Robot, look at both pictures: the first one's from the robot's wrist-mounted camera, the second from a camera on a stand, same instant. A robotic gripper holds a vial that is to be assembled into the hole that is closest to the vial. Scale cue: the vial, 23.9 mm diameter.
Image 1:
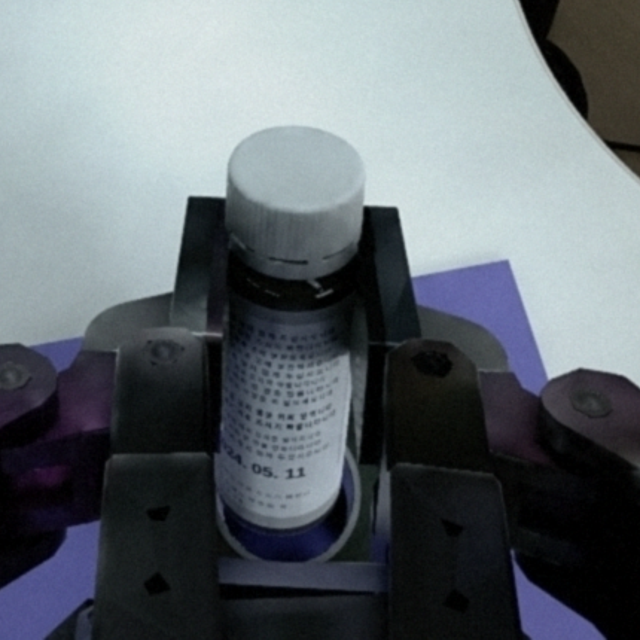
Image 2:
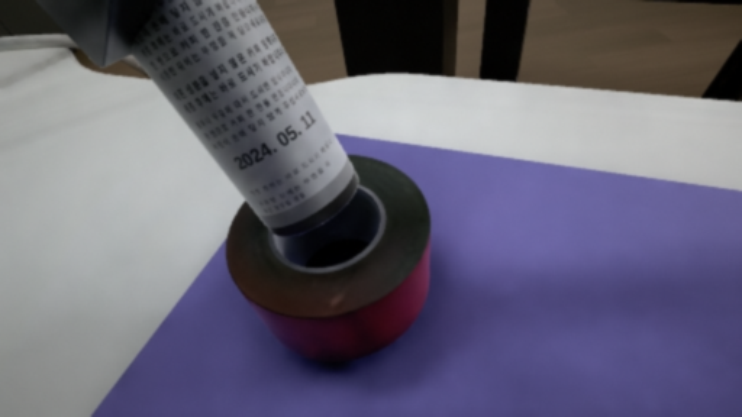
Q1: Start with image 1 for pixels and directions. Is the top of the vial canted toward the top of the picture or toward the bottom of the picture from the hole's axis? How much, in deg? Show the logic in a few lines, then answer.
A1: Leading end at [277, 483]
50 mm back along its center line: [288, 297]
If it were straight, that would be at [279, 425]
The difference has a component of 137.0 px toward the top of the picture
At about 6.28 px/mm, that's 137.0 / 6.28 = 21.8 mm
Its top leans asin(21.8 / 50) = 26° that way, so its leading end points toward the bottom of the picture
Answer: up, 26 degrees
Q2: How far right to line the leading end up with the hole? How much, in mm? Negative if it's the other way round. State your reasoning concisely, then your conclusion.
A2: Leading end at [277, 483], hole at [285, 488]
Gap along the axis ≈ 7.9 mm
Pushed straight in, it lands at [276, 491]
Its miss has a component of 8.3 px left
Scale that way ≈ 5.08 px/mm
Offset = 8.3 / 5.08 = 1.6 mm
Answer: 1.6
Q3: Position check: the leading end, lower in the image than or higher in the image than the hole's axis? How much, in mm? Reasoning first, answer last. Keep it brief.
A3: Leading end at [277, 483], hole at [285, 488]
Gap along the axis ≈ 7.9 mm
Pushed straight in, it lands at [276, 491]
Its miss has a component of 2.2 px toward the bottom of the picture
Scale that way ≈ 5.36 px/mm
Offset = 2.2 / 5.36 = 0.4 mm
Answer: lower, 0.4 mm
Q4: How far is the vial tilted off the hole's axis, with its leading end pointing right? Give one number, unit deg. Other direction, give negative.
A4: -3
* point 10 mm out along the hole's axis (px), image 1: [285, 479]
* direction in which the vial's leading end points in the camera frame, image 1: [-0.01, 0.83, 0.56]
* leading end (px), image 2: [316, 205]
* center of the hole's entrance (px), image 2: [326, 222]
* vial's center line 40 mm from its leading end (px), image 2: [205, 40]
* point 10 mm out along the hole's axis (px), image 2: [317, 194]
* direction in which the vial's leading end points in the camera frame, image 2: [0.46, 0.77, 0.45]
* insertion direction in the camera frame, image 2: [0.12, 0.67, 0.74]
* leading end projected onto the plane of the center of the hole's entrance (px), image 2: [323, 227]
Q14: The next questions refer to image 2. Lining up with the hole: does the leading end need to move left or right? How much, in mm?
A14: right, 1.0 mm
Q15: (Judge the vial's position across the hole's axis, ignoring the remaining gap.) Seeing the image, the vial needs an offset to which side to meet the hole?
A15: The right
